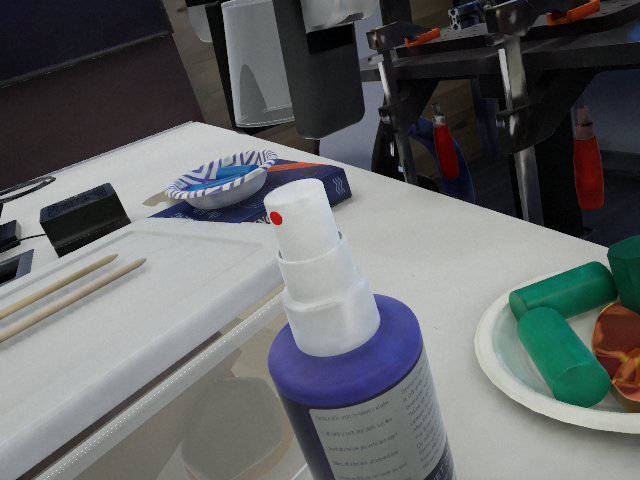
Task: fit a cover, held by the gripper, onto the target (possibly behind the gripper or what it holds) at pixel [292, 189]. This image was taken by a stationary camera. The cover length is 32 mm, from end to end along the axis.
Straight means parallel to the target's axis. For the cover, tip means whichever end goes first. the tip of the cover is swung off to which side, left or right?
left
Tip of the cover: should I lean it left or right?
Right.
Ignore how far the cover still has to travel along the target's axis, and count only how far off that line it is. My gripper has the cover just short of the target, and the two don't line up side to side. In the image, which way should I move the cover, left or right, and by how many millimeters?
Left, 3 mm
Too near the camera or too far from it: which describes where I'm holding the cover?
Too far from it.
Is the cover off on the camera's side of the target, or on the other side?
the other side
